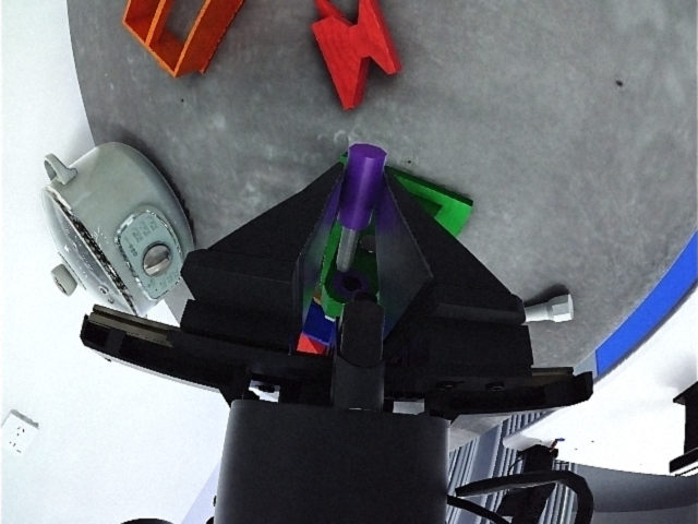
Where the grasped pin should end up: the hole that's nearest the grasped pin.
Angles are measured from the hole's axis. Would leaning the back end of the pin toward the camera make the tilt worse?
No
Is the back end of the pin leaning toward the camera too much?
No
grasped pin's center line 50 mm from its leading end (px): [362, 179]
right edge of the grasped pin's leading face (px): [349, 269]
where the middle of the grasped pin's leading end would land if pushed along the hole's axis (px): [342, 270]
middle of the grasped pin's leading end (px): [343, 268]
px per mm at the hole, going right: 2.0
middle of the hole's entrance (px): [351, 283]
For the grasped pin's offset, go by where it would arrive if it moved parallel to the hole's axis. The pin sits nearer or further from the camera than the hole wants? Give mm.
Further, 7.1 mm.
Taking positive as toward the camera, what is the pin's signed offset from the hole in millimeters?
-7.1 mm
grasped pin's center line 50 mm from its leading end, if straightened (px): [360, 183]
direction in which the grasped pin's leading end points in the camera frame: [-0.17, 0.74, 0.66]
